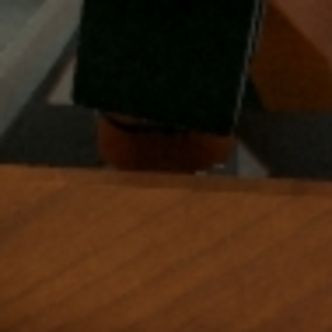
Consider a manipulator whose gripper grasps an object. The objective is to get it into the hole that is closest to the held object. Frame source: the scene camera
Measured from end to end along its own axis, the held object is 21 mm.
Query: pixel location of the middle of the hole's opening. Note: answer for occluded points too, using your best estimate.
(182, 167)
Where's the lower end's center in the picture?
(167, 151)
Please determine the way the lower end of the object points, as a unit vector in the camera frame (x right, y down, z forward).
[0.12, 0.94, 0.33]
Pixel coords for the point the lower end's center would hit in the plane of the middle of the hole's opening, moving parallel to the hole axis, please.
(168, 159)
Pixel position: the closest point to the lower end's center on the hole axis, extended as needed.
(181, 159)
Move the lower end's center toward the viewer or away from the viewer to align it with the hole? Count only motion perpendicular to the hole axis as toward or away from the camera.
toward
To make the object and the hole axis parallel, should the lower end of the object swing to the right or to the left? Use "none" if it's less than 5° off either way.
none
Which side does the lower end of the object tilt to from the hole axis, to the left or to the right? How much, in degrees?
0.3° right
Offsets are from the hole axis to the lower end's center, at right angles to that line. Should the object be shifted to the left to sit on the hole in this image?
No
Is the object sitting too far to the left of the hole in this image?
Yes
